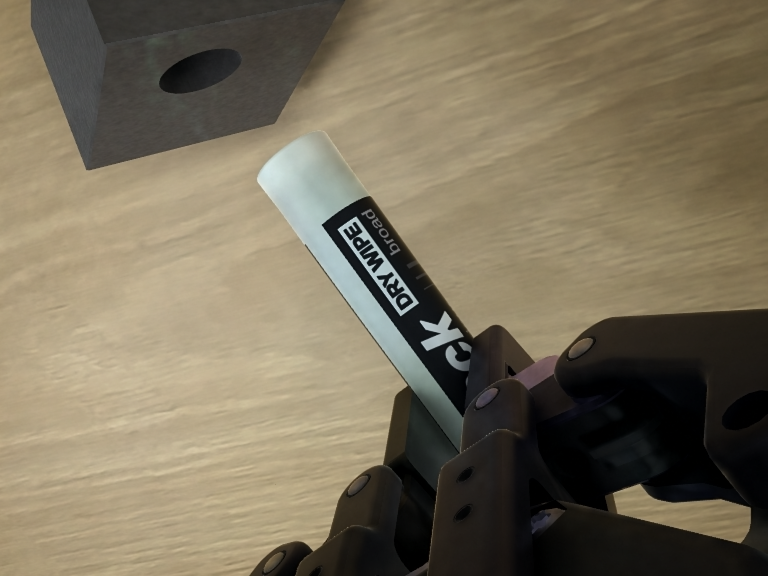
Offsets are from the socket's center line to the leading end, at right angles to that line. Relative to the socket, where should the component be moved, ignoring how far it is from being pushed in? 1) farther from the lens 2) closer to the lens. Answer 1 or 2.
1
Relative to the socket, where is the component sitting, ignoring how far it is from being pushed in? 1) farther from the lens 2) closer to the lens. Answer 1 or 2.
2
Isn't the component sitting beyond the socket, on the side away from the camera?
No
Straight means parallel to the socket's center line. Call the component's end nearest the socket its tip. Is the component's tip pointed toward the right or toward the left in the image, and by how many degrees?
Toward the left, 13°
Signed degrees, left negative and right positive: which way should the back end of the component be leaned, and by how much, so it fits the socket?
-13°
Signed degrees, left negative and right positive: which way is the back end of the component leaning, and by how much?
+13°
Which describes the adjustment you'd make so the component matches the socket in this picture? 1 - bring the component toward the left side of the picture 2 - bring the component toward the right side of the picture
1
